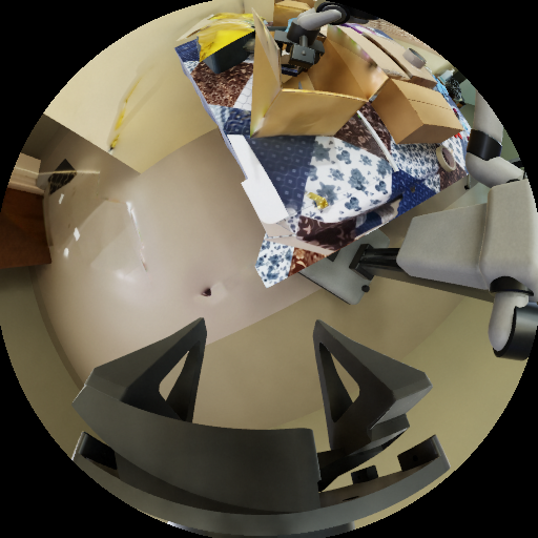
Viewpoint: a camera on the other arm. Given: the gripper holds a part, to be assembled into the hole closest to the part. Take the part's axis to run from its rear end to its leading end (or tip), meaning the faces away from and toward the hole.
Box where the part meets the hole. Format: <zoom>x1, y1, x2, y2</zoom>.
<zoom>220, 20, 330, 130</zoom>
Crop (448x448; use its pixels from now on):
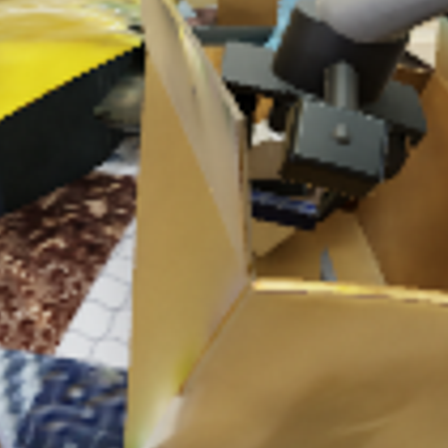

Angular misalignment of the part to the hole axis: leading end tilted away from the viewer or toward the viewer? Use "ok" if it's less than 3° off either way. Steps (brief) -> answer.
If it were straight, the part would be seen about 36° from end-on
It's seen about 18° from end-on
Its rear end leans 36 - 18 = 18° toward the viewer, so its leading end points away from the viewer
Answer: Away

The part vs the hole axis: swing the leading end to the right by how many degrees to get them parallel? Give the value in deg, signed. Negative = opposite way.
-4

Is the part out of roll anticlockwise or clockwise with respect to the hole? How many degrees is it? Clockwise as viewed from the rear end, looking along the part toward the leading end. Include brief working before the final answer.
Across its leading end, its midline runs from [232, 195] to [311, 211]
Matched to the hole, that would run from [231, 201] to [312, 205]
So it's rolled about 11° clockwise
Answer: 11° clockwise

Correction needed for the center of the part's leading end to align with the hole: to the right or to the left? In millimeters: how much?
Can't tell exactly from this view: somewhere between 2.0 mm left and 10.0 mm right. A closer look or another angle would help.

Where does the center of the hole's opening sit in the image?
[266, 187]

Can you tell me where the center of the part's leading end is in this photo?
[272, 202]

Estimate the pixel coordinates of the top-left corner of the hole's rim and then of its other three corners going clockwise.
[225, 180], [309, 180], [306, 196], [224, 196]

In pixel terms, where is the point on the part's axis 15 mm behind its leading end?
[272, 209]

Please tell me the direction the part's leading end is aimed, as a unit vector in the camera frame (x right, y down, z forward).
[0.05, -0.98, 0.20]

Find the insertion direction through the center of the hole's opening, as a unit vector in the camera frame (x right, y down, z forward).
[-0.11, -0.99, -0.08]

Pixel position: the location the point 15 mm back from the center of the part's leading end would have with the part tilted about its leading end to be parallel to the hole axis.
[276, 214]

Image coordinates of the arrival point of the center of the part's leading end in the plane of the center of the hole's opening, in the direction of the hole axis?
[267, 187]
